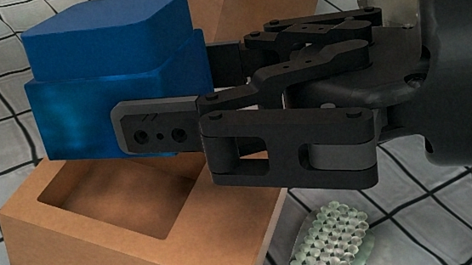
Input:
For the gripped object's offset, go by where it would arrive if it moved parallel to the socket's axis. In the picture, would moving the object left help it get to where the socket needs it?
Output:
Yes
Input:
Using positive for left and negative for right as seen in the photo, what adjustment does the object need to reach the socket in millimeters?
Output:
+4.6 mm
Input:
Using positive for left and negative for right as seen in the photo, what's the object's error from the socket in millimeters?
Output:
-4.6 mm
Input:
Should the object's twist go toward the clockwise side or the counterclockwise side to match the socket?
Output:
clockwise
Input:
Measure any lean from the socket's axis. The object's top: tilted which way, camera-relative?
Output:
Away from the camera.
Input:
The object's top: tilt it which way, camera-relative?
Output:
Toward the camera.
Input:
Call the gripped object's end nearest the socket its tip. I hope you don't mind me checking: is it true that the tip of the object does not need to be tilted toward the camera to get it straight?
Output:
Yes
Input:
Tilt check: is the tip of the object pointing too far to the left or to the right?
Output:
right
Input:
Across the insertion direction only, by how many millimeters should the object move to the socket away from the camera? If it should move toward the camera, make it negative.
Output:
-9.2 mm
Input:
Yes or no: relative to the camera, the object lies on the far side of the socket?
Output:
Yes
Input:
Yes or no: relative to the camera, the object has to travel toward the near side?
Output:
Yes
